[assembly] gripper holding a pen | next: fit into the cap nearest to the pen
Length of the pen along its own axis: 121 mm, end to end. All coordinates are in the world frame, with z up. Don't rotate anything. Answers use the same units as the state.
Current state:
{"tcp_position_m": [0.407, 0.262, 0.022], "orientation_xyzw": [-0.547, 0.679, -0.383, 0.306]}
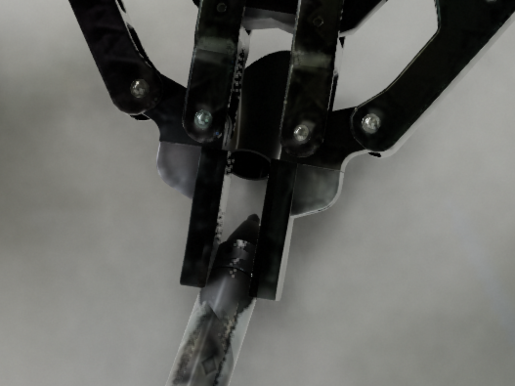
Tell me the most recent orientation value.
[-0.547, 0.679, -0.383, 0.306]
